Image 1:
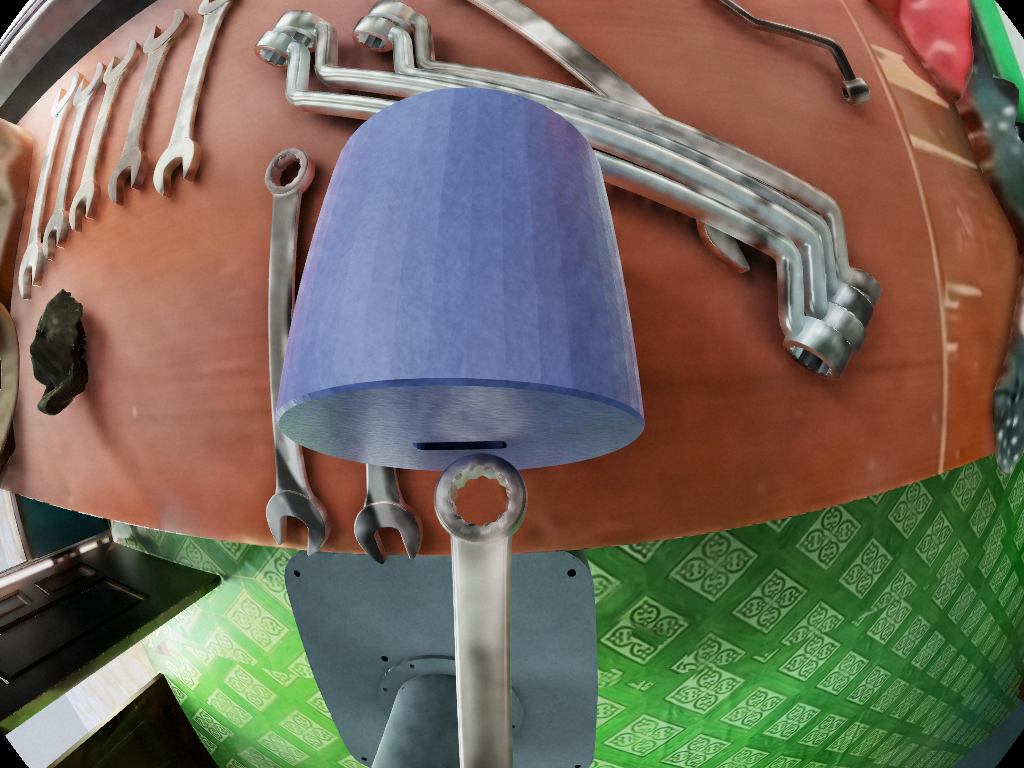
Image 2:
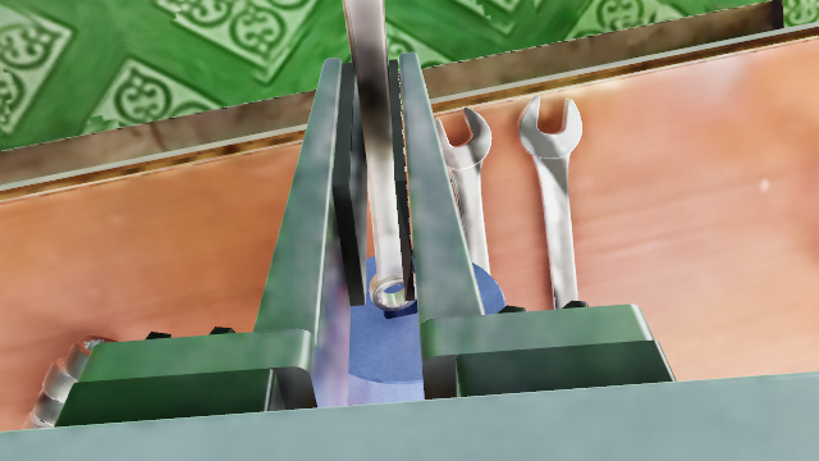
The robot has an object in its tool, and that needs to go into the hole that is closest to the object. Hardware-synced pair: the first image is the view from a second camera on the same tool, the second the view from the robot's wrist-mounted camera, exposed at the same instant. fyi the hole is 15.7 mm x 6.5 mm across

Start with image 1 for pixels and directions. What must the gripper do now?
Tilt the object's back end 7° away from the camera, pivoting on its leading end. Shift the object 3 mm left. Then push it straight in.
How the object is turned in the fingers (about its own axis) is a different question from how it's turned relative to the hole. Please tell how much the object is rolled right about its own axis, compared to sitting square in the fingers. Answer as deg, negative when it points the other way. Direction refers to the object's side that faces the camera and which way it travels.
-9
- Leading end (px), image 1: [480, 455]
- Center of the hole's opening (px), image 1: [459, 445]
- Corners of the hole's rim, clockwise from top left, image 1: [409, 442], [505, 440], [507, 448], [419, 450]
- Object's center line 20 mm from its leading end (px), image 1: [482, 577]
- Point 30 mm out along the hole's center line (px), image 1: [461, 625]
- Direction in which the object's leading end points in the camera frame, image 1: [-0.03, -0.89, 0.46]
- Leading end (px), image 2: [396, 305]
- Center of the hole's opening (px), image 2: [408, 307]
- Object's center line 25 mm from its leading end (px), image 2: [389, 247]
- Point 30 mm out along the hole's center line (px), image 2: [399, 229]
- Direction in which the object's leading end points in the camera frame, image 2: [0.06, 0.73, 0.68]
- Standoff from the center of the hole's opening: 2 mm
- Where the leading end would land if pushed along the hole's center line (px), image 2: [396, 309]
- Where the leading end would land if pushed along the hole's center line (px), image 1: [480, 445]
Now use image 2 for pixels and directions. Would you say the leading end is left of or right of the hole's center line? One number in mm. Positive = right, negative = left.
-4
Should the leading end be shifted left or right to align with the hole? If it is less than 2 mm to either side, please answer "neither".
Right
